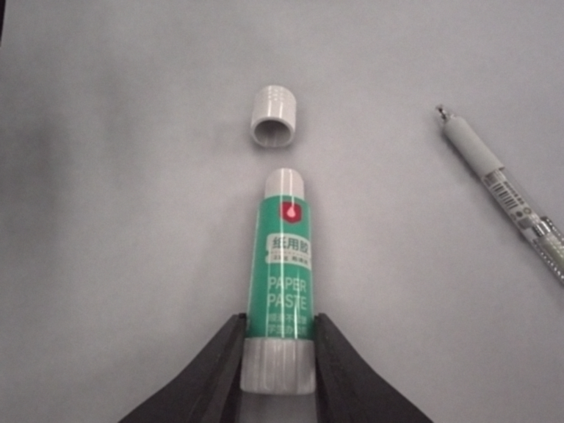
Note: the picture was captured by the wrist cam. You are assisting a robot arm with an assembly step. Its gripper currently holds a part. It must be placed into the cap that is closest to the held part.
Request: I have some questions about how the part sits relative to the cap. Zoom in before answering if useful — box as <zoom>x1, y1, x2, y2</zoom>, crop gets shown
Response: <zoom>160, 70, 400, 310</zoom>
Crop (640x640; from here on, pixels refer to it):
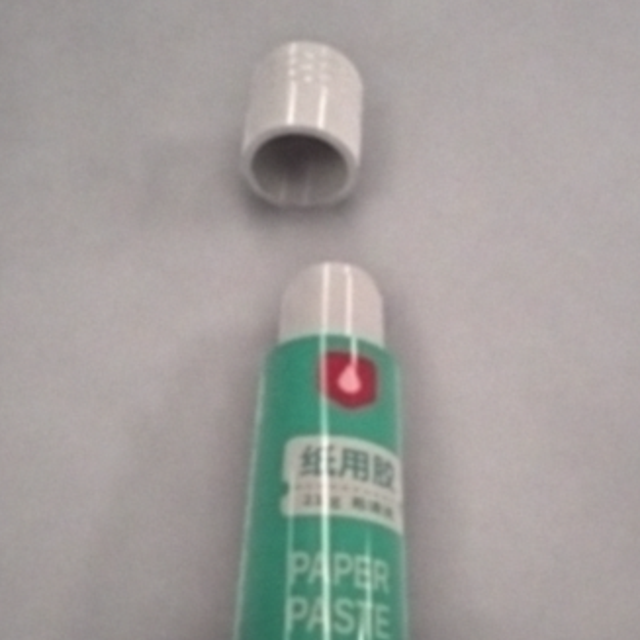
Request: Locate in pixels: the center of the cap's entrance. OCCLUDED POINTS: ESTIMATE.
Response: (299, 171)
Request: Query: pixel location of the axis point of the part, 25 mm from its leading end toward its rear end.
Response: (328, 401)
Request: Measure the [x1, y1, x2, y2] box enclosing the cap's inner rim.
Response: [251, 133, 348, 204]
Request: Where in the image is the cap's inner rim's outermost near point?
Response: (301, 133)
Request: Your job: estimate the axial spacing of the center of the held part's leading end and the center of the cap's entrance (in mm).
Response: 29.1
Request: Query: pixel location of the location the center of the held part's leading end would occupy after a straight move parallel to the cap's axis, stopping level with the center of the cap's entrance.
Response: (339, 180)
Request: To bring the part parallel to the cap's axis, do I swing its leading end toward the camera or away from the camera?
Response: Toward
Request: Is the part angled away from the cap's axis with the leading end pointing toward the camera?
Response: No
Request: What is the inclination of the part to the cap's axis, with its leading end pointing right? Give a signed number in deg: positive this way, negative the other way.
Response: -1
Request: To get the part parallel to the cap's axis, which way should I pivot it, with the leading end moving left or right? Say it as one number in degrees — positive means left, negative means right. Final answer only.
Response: -1
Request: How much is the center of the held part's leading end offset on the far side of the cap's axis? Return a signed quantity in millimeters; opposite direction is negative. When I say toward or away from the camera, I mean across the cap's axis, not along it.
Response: 1.7
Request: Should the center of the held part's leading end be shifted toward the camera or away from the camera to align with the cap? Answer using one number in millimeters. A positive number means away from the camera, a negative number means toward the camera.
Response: -1.7
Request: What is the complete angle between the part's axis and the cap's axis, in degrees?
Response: 6
